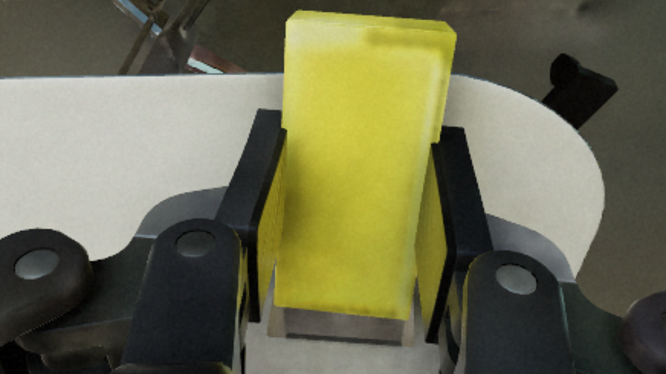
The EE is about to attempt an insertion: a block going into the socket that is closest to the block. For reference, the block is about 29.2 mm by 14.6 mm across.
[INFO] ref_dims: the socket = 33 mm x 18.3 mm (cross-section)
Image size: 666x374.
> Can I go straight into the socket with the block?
Not yet. Swing the block's rear end 5° to the left and 23° nearer to the camera, pivoting on its leading end. Then guide it straight in.
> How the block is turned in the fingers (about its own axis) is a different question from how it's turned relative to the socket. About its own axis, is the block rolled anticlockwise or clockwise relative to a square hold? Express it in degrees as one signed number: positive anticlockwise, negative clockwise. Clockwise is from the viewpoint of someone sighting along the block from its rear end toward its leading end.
0
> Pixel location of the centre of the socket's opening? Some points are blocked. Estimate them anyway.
(341, 305)
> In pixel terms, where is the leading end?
(342, 294)
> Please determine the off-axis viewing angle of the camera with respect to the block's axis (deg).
55
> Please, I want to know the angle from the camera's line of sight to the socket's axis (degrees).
31
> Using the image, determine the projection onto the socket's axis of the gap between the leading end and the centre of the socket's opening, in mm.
4.5
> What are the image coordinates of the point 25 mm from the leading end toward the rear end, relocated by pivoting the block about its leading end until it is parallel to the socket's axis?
(342, 225)
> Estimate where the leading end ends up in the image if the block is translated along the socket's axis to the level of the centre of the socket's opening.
(342, 305)
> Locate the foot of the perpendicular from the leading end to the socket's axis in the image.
(342, 295)
